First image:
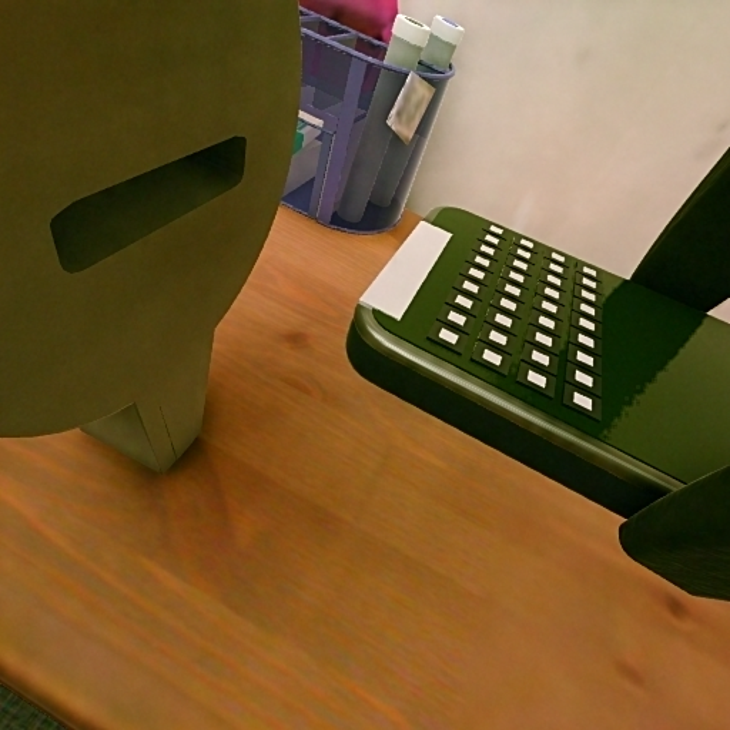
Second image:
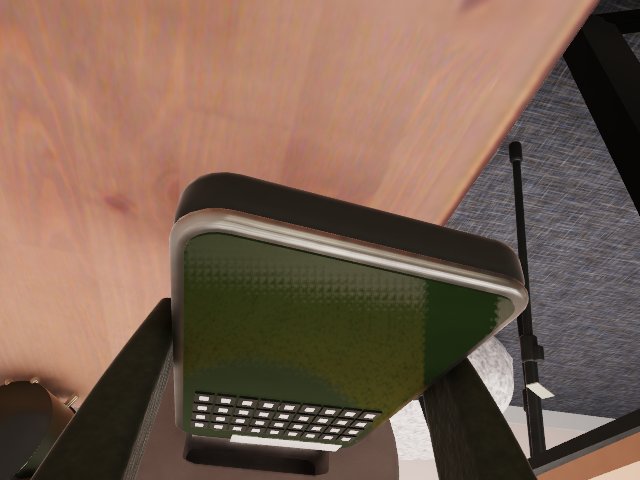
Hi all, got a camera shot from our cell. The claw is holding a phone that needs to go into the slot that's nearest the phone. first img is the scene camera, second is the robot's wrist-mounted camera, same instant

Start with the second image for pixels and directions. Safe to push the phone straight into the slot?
Not yet. Move the phone 6.5 mm farther from the camera. Then push it straight in.
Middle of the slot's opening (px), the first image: (171, 193)
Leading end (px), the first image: (390, 265)
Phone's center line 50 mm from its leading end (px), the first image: (628, 375)
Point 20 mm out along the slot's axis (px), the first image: (252, 232)
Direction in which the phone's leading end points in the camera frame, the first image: [-0.89, -0.44, 0.09]
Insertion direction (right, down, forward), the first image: [-0.89, -0.44, 0.07]
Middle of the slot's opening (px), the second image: (258, 451)
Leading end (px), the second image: (269, 427)
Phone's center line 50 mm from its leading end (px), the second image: (298, 363)
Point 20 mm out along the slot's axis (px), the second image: (264, 436)
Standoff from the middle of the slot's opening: 50.3 mm
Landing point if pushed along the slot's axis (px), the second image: (252, 468)
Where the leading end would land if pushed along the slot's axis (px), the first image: (174, 162)
